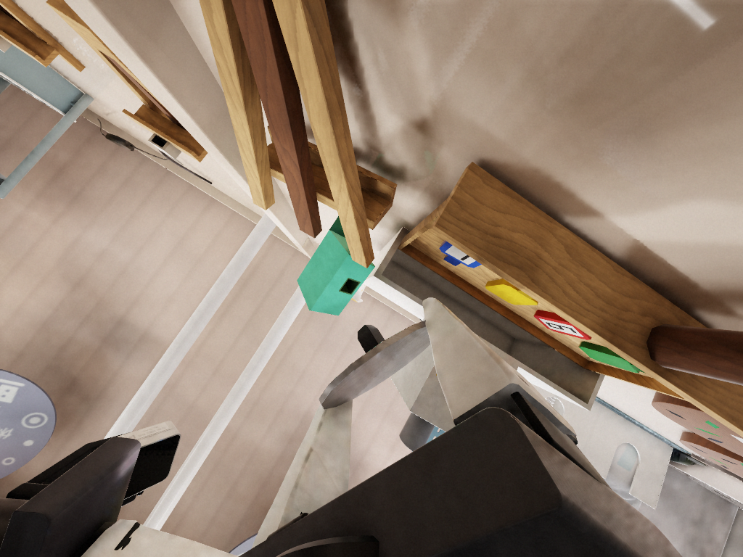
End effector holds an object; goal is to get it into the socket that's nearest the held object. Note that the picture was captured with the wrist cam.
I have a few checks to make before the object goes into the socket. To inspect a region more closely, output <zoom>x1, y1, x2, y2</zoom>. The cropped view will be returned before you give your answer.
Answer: <zoom>280, 240, 430, 390</zoom>
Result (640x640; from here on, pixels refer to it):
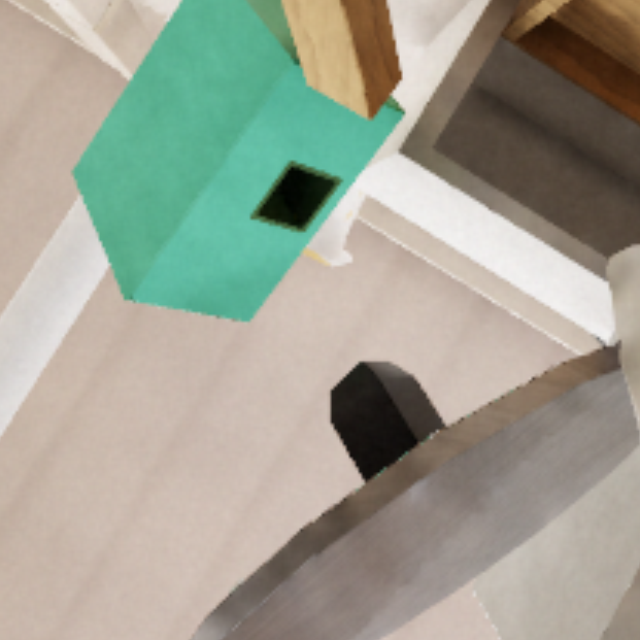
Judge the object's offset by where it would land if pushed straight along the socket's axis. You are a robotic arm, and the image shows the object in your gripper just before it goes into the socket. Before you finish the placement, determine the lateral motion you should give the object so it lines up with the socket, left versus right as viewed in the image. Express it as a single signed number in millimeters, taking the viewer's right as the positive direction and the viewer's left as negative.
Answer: +6.6 mm
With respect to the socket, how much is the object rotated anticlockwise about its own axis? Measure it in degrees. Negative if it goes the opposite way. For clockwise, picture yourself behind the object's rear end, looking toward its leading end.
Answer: -3
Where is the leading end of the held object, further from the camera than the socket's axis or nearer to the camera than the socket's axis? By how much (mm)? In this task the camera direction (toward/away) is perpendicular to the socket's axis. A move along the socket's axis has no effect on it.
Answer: 0.0 mm
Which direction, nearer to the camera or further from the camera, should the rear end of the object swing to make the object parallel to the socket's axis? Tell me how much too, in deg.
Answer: nearer, 12°
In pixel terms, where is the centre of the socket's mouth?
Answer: [297, 198]
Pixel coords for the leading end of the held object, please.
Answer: [358, 375]
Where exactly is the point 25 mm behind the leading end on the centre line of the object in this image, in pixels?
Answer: [455, 533]
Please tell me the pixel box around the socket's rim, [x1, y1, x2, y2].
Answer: [255, 165, 337, 228]
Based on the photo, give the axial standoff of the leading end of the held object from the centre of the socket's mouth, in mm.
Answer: 35.4 mm
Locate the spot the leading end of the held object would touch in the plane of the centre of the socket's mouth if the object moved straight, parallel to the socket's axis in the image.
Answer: [263, 219]
